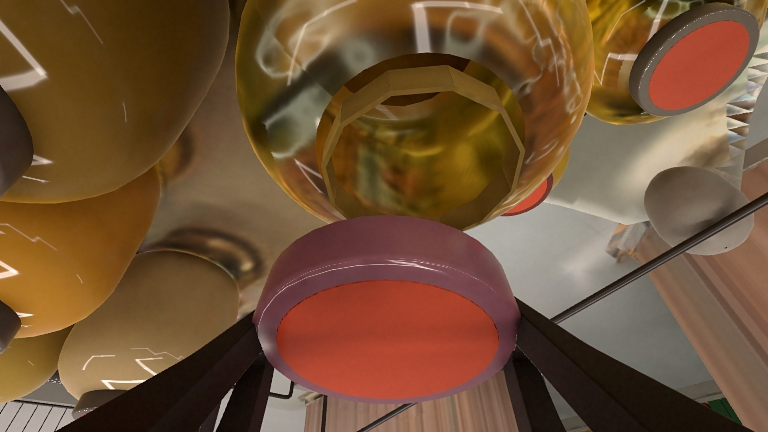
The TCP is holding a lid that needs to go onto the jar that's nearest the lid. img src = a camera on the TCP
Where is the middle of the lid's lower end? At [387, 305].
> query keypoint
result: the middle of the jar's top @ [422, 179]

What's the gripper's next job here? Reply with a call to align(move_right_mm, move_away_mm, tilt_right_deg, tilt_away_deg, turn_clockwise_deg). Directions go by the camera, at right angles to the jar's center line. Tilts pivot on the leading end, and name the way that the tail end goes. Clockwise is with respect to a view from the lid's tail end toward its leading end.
align(14.0, -23.4, 1, 6, 0)
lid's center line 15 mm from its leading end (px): [387, 351]
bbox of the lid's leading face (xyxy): [267, 215, 508, 364]
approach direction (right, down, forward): [-0.03, -0.72, 0.69]
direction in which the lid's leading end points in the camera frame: [0.01, -0.64, 0.76]
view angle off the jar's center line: 41 degrees
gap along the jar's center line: 29 mm
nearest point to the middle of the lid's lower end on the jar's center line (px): [433, 255]
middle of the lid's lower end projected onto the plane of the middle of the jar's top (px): [384, 232]
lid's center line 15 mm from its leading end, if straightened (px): [389, 354]
